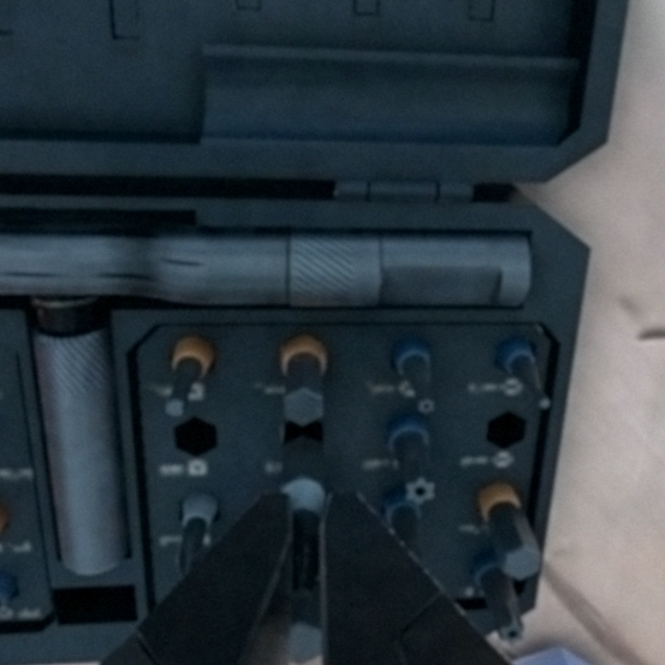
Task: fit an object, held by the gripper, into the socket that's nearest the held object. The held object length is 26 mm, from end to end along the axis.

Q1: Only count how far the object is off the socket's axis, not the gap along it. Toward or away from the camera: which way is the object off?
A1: Toward the camera

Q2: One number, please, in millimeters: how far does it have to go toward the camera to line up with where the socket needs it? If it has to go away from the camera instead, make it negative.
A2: -3.0 mm

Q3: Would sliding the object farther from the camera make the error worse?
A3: No
